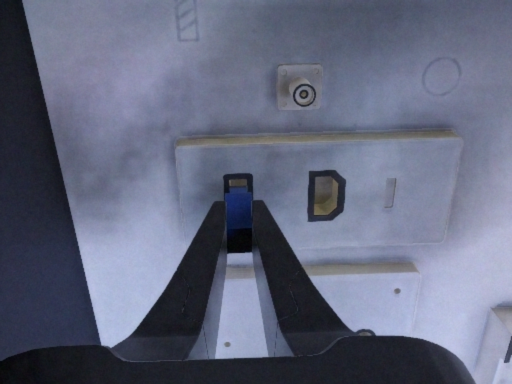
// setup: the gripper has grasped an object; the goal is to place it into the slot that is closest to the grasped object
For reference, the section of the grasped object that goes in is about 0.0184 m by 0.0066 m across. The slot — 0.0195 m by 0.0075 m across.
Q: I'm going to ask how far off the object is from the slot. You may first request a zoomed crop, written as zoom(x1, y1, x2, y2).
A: zoom(170, 130, 290, 250)
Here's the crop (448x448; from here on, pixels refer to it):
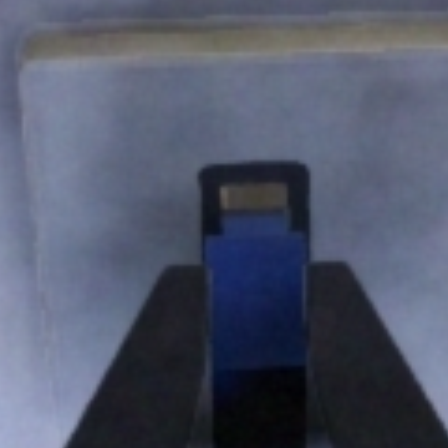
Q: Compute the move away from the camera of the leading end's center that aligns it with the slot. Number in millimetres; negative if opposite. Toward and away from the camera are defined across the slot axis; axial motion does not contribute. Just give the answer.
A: 3
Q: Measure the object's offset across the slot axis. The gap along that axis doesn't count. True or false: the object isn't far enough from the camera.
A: True
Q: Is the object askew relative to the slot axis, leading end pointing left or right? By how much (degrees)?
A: Left, 1 degree
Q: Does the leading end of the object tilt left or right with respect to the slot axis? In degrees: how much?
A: Left, 1 degree
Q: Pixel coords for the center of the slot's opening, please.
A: (257, 262)
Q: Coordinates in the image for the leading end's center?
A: (259, 287)
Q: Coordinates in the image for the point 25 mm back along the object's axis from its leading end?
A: (261, 410)
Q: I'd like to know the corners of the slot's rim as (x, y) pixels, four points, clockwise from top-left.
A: (220, 184), (288, 182), (293, 337), (228, 339)
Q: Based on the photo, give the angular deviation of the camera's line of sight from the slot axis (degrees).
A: 26 degrees
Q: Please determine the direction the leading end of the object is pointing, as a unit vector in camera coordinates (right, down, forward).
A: [-0.05, -0.42, 0.91]
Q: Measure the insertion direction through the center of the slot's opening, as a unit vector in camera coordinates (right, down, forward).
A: [-0.03, -0.41, 0.91]
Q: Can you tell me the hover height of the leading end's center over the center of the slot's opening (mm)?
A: 12 mm
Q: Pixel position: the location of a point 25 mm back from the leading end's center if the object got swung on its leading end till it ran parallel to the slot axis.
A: (258, 409)
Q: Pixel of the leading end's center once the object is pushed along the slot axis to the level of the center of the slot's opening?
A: (259, 240)
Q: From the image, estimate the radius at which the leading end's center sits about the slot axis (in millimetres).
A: 3 mm
